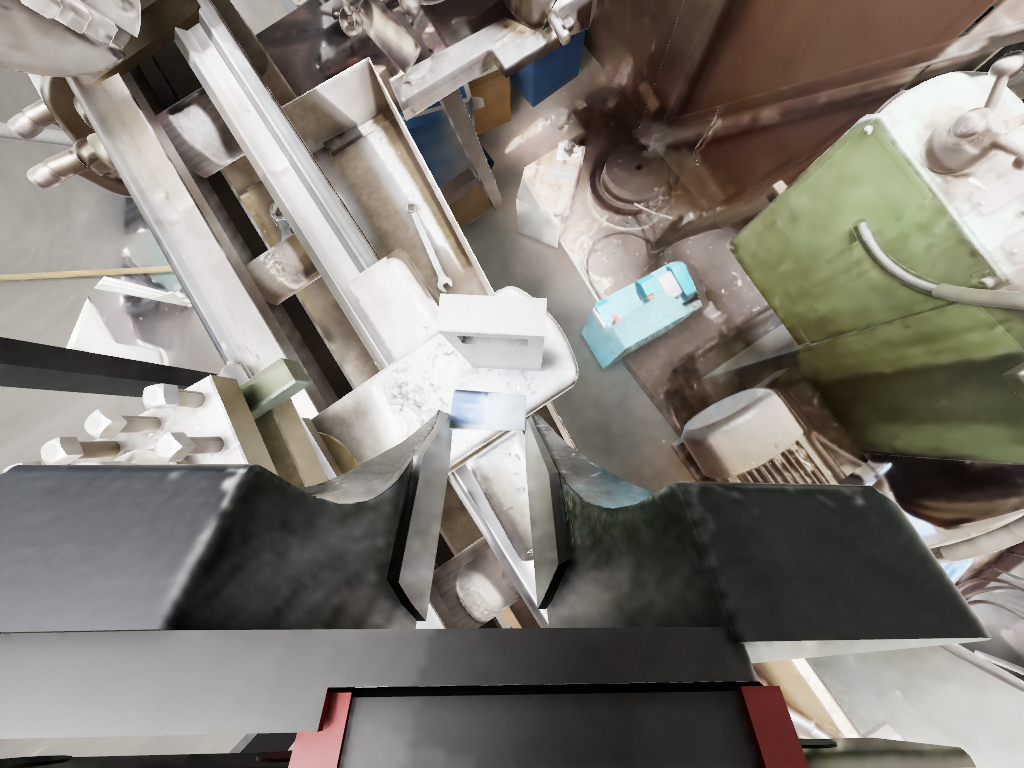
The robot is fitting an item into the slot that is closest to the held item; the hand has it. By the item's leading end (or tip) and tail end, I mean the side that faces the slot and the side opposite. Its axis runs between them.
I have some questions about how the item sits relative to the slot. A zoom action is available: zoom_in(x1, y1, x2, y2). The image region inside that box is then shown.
zoom_in(430, 270, 600, 440)
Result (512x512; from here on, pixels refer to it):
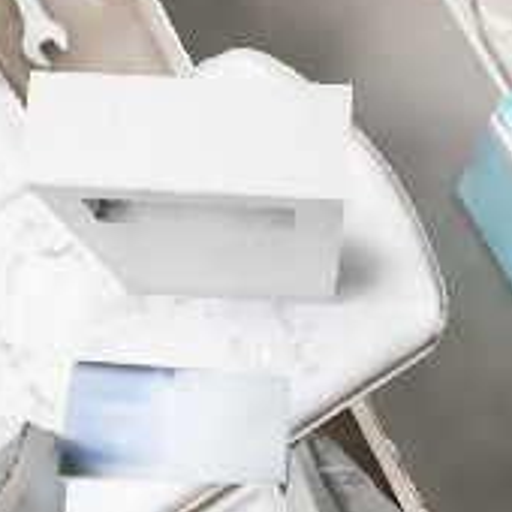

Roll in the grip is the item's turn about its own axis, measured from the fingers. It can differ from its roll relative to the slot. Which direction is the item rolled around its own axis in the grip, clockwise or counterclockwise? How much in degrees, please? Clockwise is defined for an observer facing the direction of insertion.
1° clockwise

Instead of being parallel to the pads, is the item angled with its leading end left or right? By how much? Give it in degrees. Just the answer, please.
3° right

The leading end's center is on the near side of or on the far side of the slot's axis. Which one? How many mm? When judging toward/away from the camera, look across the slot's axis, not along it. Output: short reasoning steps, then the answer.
Leading end at (180, 369), slot at (192, 215)
Gap along the axis ≈ 23.6 mm
Pushed straight in, it lands at (192, 196)
Its miss has a component of 18.9 px to the near side
Scale that way ≈ 1.67 px/mm
Offset = 18.9 / 1.67 = 11.3 mm
So: 11.3 mm to the near side

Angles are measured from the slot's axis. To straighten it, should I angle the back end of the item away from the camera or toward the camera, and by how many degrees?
Toward the camera, 2 degrees

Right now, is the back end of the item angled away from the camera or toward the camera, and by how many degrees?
Away from the camera, 2 degrees

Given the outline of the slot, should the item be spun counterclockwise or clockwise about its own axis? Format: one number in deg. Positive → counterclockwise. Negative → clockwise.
7

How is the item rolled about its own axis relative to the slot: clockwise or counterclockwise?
clockwise

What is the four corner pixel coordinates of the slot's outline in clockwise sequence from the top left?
(78, 197), (295, 208), (296, 232), (98, 222)

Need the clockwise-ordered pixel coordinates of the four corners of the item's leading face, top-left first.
(67, 357), (293, 374), (281, 380), (76, 364)

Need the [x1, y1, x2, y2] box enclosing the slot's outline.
[78, 197, 296, 232]

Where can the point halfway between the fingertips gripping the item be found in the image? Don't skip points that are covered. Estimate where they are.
(172, 424)

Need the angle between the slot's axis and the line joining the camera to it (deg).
77

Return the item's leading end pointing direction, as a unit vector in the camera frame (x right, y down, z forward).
[0.07, -0.99, 0.09]
